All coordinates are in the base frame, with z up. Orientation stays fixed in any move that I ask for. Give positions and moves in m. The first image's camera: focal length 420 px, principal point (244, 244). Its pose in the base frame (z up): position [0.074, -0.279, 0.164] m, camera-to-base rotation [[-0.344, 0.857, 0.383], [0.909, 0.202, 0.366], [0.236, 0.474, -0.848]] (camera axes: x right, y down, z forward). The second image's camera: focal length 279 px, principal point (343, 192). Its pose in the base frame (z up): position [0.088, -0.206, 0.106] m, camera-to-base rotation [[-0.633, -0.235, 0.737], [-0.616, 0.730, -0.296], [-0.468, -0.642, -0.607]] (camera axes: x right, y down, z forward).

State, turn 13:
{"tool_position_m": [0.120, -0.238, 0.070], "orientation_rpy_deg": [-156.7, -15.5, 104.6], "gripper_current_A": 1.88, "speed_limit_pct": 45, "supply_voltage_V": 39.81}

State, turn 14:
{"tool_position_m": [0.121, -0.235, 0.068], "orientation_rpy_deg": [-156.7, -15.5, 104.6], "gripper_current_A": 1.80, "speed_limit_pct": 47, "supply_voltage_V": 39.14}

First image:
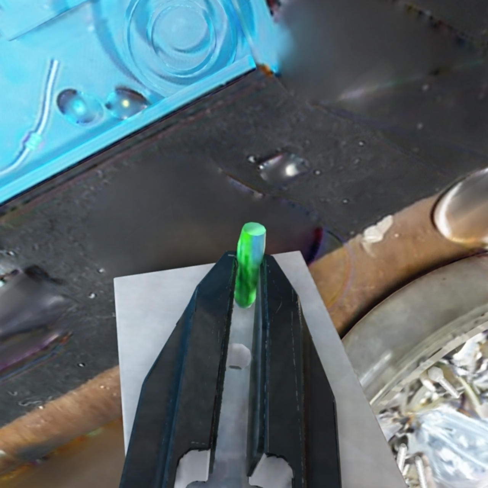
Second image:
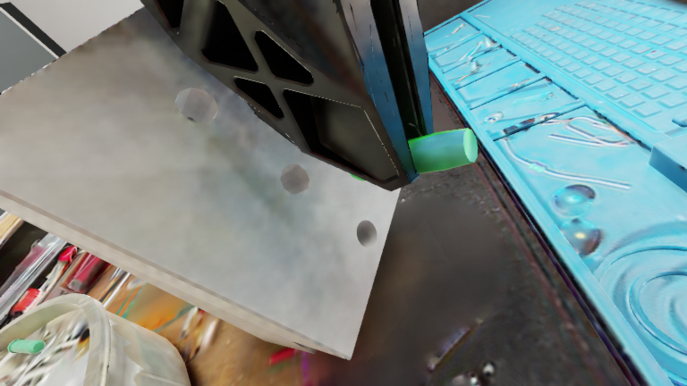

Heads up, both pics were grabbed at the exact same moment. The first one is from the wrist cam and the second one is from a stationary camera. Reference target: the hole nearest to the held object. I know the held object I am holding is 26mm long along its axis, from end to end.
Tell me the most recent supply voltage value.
39.14 V
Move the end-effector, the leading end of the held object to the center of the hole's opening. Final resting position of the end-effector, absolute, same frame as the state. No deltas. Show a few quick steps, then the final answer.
Now at [0.121, -0.235, 0.068]
Move by [0.022, 0.007, -0.003]
x: 0.121 + 0.022 = 0.143
y: -0.235 + 0.007 = -0.228
z: 0.068 - 0.003 = 0.065
=> [0.143, -0.228, 0.065]
